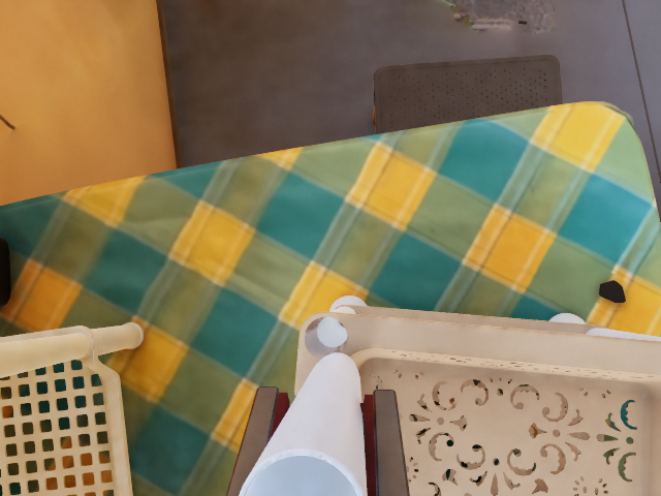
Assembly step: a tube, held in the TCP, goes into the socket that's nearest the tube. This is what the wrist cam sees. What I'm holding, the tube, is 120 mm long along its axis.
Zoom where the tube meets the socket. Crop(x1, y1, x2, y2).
crop(240, 280, 430, 470)
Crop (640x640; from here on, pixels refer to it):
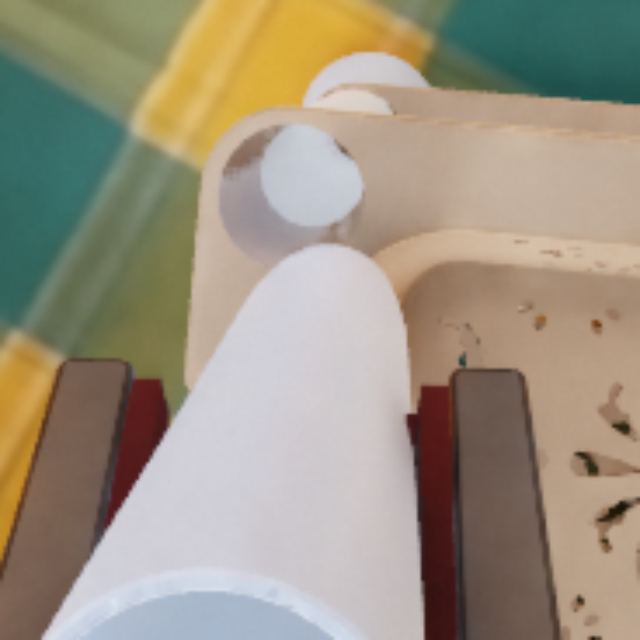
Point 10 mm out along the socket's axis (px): [282, 206]
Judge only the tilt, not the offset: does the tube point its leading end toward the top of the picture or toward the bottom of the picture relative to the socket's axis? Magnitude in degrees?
0 deg
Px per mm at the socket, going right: 9.0
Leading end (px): [328, 314]
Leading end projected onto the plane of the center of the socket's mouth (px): [329, 309]
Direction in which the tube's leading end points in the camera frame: [0.05, 0.08, 1.00]
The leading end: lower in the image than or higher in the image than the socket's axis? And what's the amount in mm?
Lower, 12.2 mm
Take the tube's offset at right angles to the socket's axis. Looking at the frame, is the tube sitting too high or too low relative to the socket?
Too low
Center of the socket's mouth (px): [290, 197]
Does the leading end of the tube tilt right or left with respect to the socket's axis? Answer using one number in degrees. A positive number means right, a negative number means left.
-1
